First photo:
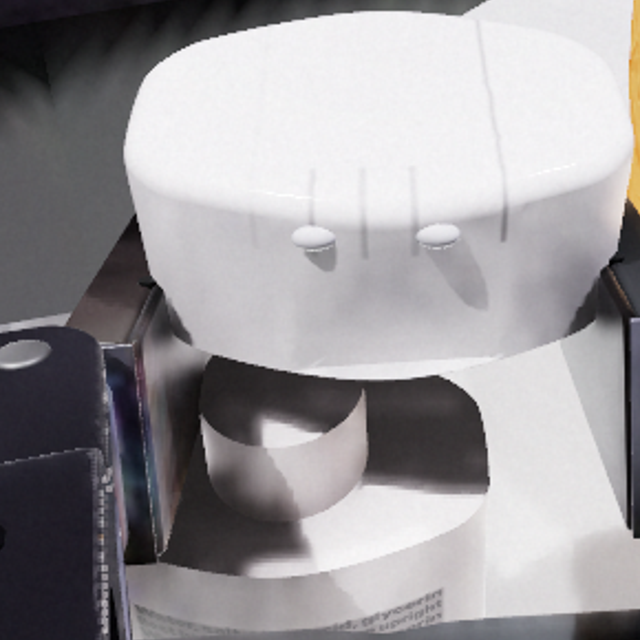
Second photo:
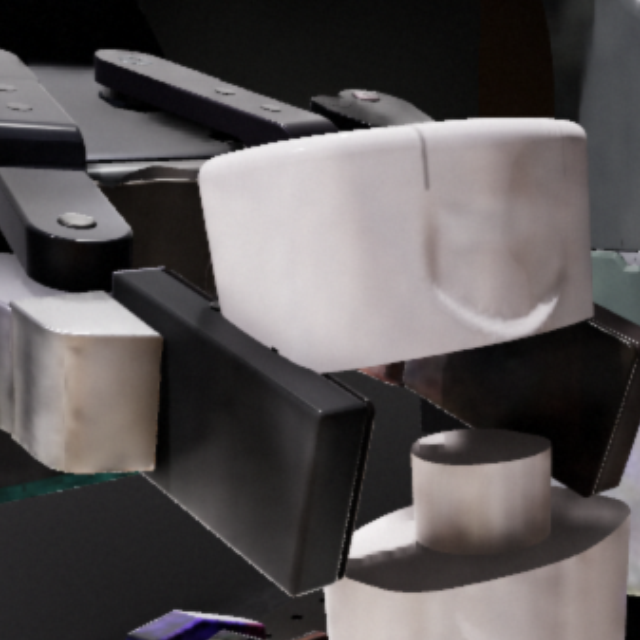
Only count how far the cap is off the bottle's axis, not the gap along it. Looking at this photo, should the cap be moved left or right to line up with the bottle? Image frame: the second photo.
It should be moved right.

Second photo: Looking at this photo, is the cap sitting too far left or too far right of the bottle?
It's sitting too far left.

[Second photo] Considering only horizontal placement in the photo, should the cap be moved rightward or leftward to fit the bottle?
It should be moved rightward.

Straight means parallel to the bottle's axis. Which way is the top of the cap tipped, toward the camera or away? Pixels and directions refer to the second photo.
away

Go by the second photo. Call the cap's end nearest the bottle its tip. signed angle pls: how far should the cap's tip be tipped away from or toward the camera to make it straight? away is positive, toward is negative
+3°

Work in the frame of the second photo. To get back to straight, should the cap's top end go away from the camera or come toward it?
Toward

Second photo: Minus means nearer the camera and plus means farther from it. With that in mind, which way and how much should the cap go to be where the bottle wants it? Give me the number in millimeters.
+9.6 mm

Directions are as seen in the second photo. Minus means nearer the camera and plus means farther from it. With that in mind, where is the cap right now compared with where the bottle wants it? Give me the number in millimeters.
-9.6 mm

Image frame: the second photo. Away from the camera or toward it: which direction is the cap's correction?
Away from the camera.

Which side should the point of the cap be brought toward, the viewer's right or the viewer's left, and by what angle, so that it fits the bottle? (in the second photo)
The viewer's left, 4°
